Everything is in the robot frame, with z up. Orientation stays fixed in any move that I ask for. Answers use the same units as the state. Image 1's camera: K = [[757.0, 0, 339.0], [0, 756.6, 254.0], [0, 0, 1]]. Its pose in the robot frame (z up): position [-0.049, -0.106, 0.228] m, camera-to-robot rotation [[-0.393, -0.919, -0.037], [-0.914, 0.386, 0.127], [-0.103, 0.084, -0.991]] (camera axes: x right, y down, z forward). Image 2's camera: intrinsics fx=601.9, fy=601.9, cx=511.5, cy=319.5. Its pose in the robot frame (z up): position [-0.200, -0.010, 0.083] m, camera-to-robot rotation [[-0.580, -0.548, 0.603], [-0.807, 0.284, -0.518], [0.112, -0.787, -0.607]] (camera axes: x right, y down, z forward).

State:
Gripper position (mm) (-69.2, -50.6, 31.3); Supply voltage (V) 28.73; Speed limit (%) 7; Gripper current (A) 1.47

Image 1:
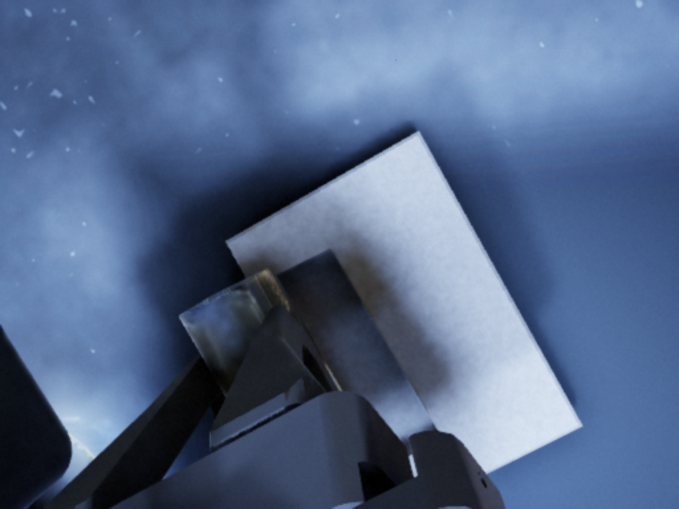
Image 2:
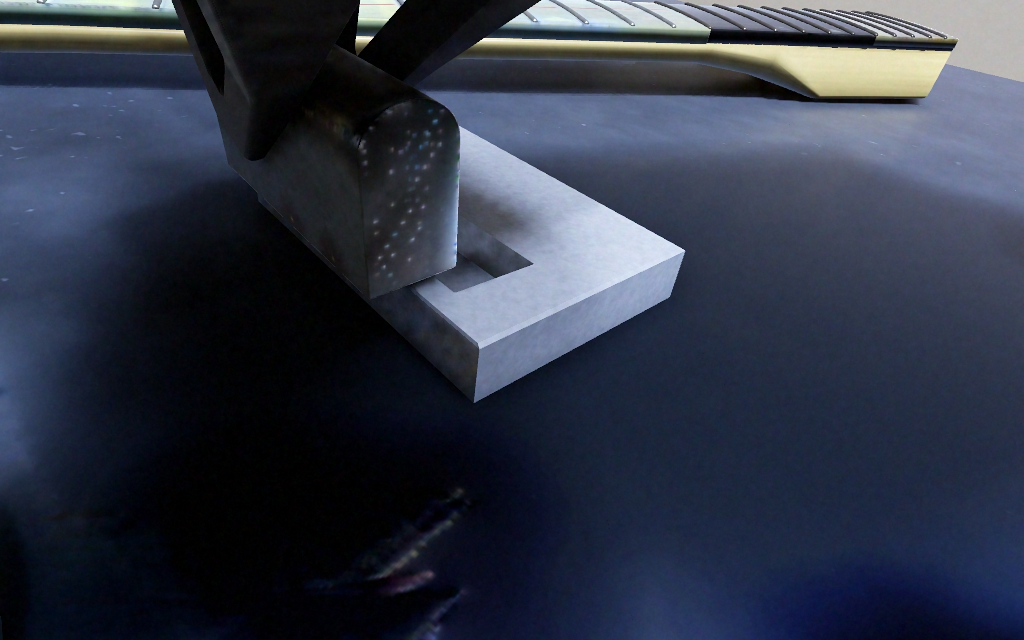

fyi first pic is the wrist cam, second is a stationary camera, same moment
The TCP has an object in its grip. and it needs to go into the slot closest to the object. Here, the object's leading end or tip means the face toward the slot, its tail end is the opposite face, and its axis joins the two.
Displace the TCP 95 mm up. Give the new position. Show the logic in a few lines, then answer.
Now at (-69.2, -50.6, 31.3)
Move by (0.0, 0.0, 95.0)
x: -69.2 + 0.0 = -69.2
y: -50.6 + 0.0 = -50.6
z: 31.3 + 95.0 = 126.3
Answer: (-69.2, -50.6, 126.3)
